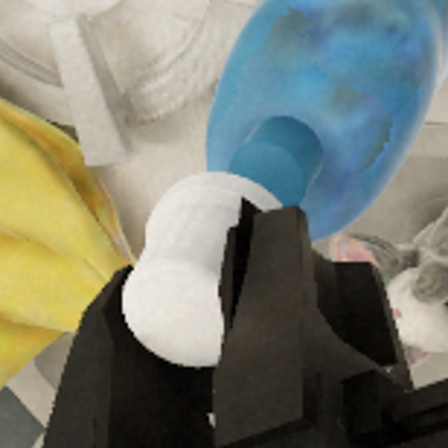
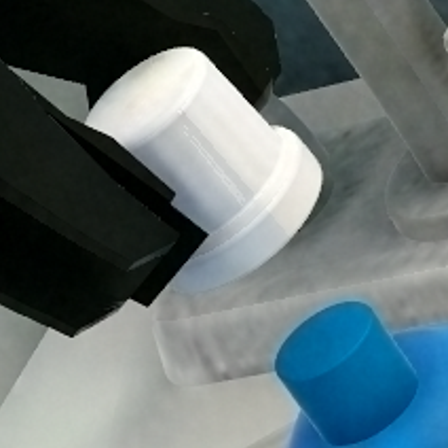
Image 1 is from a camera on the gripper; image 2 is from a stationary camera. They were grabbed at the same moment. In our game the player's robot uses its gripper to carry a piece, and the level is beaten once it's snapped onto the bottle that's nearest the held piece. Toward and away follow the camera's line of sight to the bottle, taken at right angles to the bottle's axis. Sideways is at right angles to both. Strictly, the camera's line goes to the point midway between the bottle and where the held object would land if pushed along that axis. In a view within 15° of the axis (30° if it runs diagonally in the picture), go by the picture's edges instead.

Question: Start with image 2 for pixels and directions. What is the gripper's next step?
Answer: Swing the piece's tail end 4° to the right, pivoting on its leading end. Then push it straight on.
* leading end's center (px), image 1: (226, 236)
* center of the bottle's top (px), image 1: (265, 180)
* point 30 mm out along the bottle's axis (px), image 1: (207, 264)
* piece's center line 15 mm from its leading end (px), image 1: (199, 286)
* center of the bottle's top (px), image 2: (322, 339)
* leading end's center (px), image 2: (244, 224)
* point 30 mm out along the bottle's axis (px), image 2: (205, 172)
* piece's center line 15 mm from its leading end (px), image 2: (178, 145)
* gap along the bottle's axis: 2.0 cm
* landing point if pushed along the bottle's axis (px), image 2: (323, 336)
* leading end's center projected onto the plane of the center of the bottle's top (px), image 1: (263, 182)
